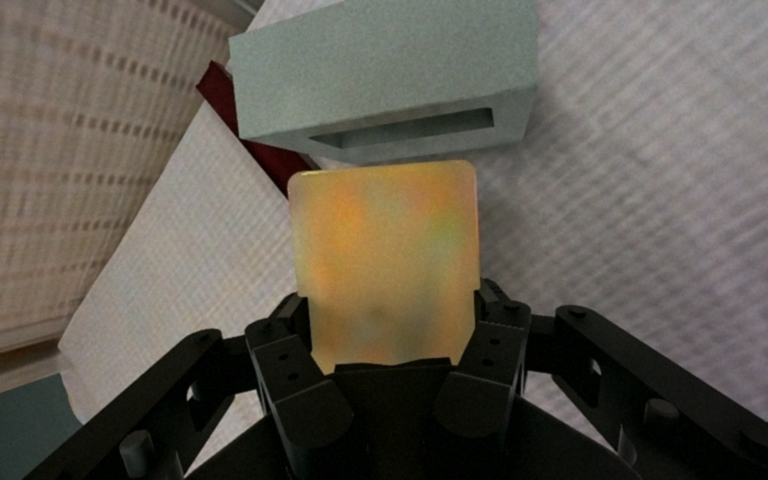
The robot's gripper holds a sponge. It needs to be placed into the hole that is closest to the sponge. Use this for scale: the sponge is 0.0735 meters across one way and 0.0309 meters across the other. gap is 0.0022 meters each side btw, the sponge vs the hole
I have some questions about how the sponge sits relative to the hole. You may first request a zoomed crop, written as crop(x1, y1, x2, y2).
crop(120, 0, 570, 450)
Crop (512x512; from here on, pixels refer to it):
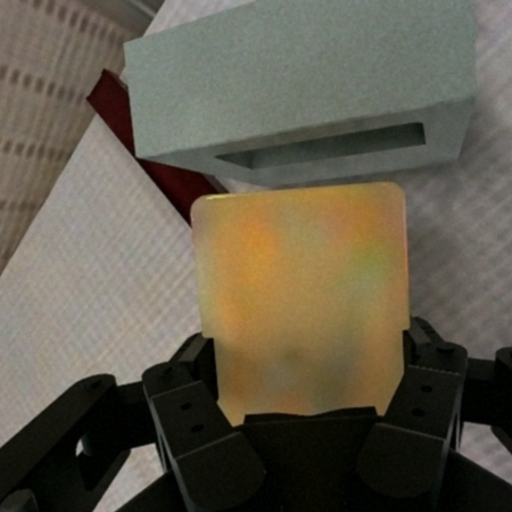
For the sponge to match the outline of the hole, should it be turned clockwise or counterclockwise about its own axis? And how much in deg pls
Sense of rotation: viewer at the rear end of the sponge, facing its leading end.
Counterclockwise, 16°
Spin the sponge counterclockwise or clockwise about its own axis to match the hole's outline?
Counterclockwise
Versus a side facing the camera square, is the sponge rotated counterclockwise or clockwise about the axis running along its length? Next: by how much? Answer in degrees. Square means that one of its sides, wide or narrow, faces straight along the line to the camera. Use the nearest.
Counterclockwise, 4°
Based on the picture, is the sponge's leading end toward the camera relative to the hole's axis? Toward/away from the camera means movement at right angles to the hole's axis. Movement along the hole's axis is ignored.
Yes
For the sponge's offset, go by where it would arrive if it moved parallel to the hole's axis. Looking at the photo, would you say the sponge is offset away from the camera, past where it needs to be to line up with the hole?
No
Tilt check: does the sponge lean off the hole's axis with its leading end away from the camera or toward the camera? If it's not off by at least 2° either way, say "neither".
neither
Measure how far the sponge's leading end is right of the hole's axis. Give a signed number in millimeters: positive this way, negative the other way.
-9.8
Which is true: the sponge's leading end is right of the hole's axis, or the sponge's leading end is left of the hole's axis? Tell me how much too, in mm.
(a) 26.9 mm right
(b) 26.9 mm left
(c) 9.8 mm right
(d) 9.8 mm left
d
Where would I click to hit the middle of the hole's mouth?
(320, 150)
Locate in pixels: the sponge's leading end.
(297, 192)
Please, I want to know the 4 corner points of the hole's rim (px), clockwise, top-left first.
(210, 156), (422, 120), (425, 144), (252, 169)
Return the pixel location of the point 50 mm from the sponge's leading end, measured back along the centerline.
(306, 323)
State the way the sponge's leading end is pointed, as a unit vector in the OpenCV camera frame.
[-0.07, -0.99, -0.11]
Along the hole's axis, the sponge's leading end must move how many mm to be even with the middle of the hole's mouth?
16.7 mm
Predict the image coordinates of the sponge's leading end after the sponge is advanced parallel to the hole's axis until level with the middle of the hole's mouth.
(294, 146)
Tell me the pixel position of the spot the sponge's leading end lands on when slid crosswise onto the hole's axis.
(323, 193)
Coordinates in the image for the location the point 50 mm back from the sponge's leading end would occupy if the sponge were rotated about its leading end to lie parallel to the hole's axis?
(306, 323)
